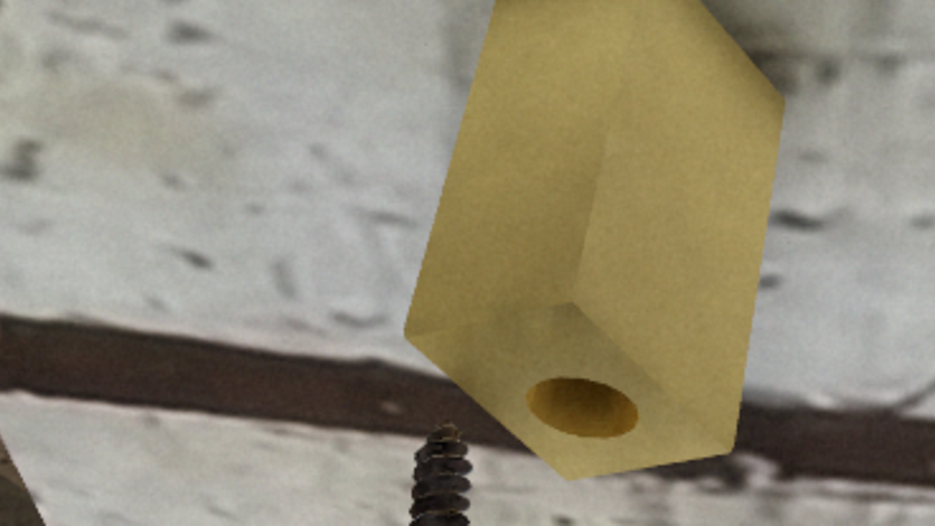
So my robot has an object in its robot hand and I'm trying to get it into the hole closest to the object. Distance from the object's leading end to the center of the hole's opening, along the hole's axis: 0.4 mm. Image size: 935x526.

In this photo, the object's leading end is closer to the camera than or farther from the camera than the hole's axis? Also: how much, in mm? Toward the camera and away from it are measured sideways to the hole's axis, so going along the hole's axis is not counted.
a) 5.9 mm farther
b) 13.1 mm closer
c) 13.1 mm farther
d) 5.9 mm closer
a
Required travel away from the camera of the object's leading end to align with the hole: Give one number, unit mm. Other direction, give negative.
-5.9
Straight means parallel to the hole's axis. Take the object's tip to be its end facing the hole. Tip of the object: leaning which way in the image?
Left
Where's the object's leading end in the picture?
[444, 423]
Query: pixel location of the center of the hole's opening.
[582, 408]
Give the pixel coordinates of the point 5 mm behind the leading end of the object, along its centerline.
[439, 486]
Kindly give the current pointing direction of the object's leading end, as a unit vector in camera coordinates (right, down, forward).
[-0.01, -0.71, 0.71]
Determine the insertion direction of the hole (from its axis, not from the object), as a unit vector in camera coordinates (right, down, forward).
[0.15, -0.70, 0.70]
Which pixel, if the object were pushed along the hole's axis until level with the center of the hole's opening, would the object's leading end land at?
[445, 418]
